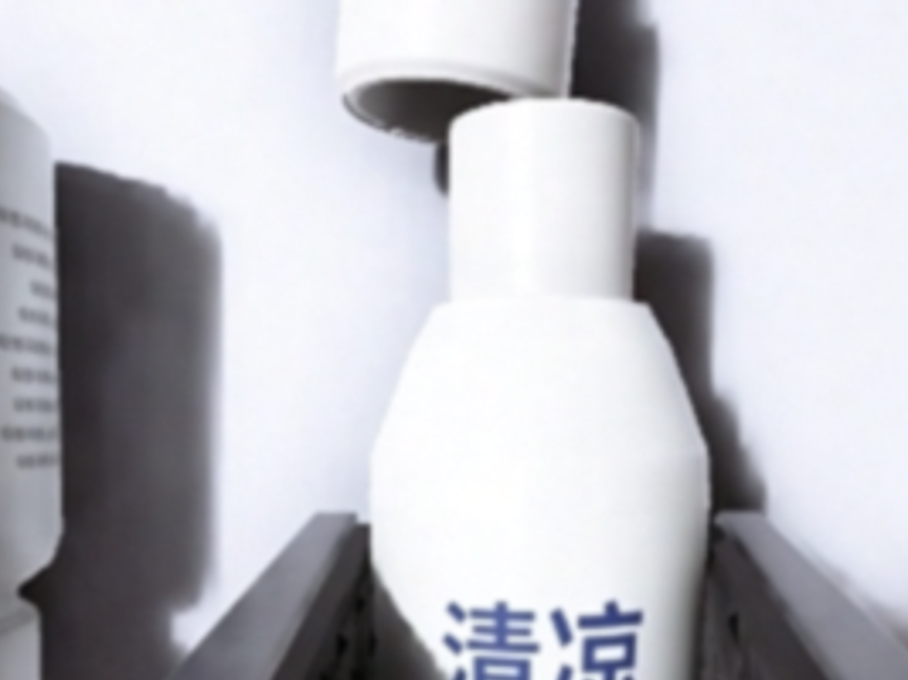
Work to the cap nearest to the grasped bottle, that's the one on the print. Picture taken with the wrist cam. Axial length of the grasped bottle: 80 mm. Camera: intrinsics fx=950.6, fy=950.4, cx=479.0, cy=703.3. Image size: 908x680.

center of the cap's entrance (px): [450, 115]
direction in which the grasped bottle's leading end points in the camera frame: [0.00, -0.96, -0.29]
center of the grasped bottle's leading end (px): [543, 125]
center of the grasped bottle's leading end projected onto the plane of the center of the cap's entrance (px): [545, 106]
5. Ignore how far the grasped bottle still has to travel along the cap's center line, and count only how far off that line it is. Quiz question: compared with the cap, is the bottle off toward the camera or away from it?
Toward it
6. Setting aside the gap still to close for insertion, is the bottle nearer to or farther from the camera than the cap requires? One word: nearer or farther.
nearer
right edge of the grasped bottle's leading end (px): [637, 125]
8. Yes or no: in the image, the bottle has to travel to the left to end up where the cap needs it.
Yes
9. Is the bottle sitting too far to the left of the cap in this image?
No
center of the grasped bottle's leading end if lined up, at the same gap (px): [448, 134]
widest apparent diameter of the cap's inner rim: 182 px
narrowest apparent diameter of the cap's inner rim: 56 px
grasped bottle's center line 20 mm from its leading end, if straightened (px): [514, 399]
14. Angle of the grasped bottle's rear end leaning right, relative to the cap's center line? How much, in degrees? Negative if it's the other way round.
6
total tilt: 6 degrees
